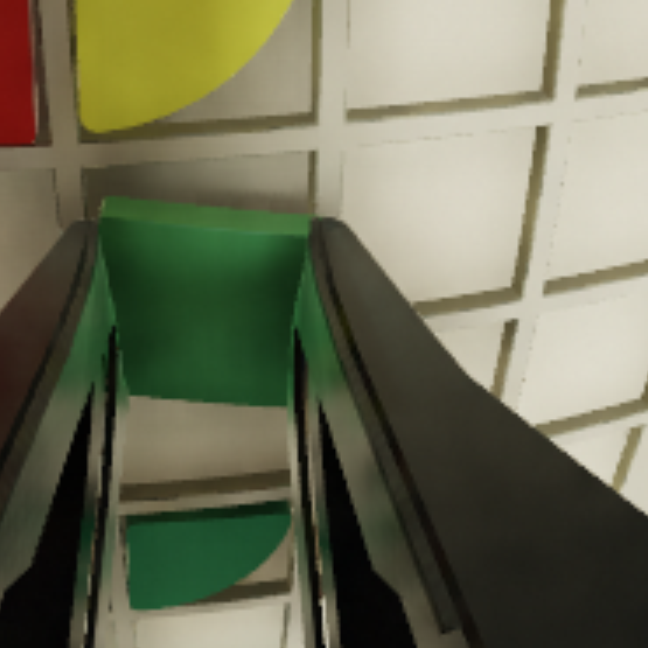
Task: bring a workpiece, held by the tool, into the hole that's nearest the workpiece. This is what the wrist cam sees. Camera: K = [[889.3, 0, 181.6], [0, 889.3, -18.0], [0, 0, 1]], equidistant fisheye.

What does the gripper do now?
Swing the workpiece's tail end 6° right, pivoting on its leading end. Twist it 8° counterclockwise, as seen from its tail end. Shift the workpiece 0.8 mm right and 3.2 mm to the near side. Then push it straight in.
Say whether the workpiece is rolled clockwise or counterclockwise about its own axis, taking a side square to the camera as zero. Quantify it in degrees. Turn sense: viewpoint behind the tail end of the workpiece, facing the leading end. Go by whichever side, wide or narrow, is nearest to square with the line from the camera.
7° clockwise
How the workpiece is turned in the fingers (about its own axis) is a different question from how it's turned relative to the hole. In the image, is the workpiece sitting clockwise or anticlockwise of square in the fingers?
clockwise
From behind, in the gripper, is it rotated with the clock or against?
with
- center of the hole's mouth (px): (203, 258)
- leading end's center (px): (204, 296)
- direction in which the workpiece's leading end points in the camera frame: [0.02, -0.26, 0.96]
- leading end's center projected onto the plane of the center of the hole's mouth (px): (200, 280)
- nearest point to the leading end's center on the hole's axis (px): (206, 274)
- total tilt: 7°
